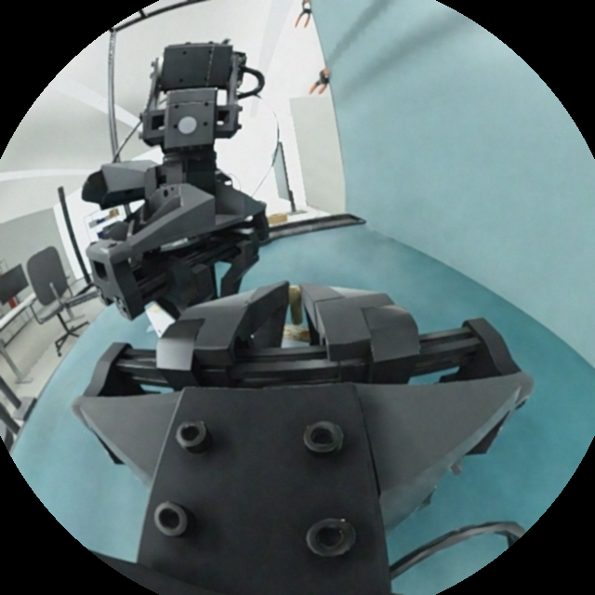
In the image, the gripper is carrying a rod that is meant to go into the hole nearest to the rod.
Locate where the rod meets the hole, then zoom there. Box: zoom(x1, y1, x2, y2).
zoom(240, 260, 340, 360)
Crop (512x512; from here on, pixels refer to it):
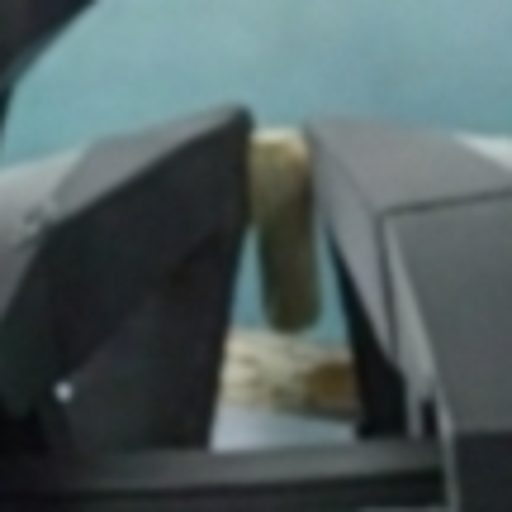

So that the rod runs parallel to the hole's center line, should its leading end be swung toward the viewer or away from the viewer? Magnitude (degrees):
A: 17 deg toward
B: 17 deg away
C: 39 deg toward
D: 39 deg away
B

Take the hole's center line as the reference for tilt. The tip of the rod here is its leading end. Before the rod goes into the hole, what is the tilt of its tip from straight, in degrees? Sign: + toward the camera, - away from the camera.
+17°

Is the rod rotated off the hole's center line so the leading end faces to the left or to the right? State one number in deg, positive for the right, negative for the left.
-5

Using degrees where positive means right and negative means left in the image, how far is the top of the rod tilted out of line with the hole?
5°

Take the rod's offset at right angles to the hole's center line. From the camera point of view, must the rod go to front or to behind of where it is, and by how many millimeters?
To front, 3.1 mm

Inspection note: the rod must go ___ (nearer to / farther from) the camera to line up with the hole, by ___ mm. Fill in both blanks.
Nearer to, 3.1 mm
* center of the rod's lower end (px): (294, 327)
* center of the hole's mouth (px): (333, 380)
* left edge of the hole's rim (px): (302, 386)
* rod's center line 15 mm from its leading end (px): (283, 212)
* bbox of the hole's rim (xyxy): [302, 361, 364, 401]
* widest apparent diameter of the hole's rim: 63 px
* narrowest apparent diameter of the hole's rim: 39 px
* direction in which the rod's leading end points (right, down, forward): [0.09, 0.98, 0.20]
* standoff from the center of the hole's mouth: 7.1 mm
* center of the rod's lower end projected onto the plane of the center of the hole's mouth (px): (302, 371)
